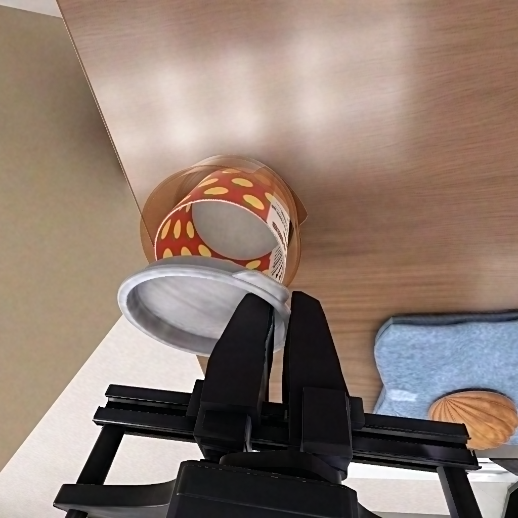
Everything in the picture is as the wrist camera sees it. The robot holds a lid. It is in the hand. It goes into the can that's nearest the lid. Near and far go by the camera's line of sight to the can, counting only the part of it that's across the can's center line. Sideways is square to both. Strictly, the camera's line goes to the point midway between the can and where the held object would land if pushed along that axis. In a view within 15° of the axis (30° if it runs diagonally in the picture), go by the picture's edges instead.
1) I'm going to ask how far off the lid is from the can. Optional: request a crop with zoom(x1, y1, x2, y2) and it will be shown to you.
zoom(110, 120, 390, 400)
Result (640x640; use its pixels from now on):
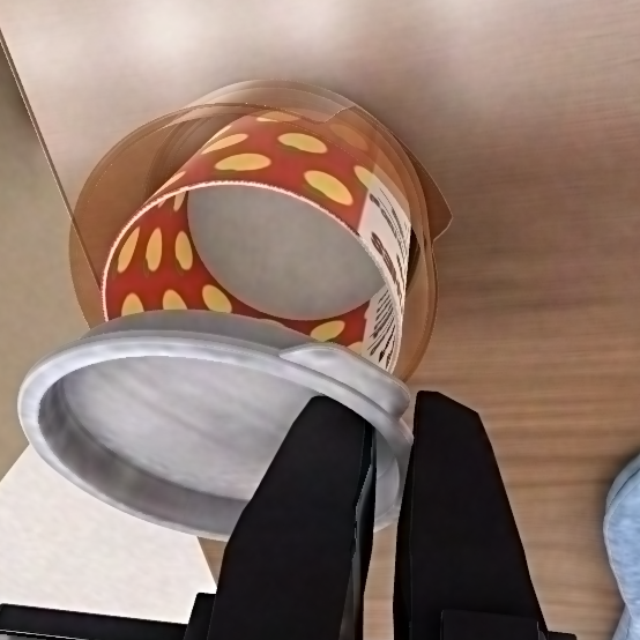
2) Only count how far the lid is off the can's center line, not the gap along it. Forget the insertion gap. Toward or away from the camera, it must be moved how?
Toward the camera
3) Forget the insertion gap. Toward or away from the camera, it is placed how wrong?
Too far away from the camera
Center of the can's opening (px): (248, 326)
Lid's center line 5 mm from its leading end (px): (227, 444)
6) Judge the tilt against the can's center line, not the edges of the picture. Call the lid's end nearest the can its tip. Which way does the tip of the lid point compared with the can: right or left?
Left
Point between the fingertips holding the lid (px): (394, 434)
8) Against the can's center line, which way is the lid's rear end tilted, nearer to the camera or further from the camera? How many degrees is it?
Further, 17°
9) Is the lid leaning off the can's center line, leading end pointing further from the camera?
No
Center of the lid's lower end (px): (233, 419)
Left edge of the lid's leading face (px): (61, 370)
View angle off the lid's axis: 60°
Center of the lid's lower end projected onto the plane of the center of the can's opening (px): (264, 344)
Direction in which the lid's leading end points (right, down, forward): [0.11, -0.76, 0.64]
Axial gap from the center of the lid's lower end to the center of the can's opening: 24.3 mm
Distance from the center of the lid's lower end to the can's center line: 5.0 mm
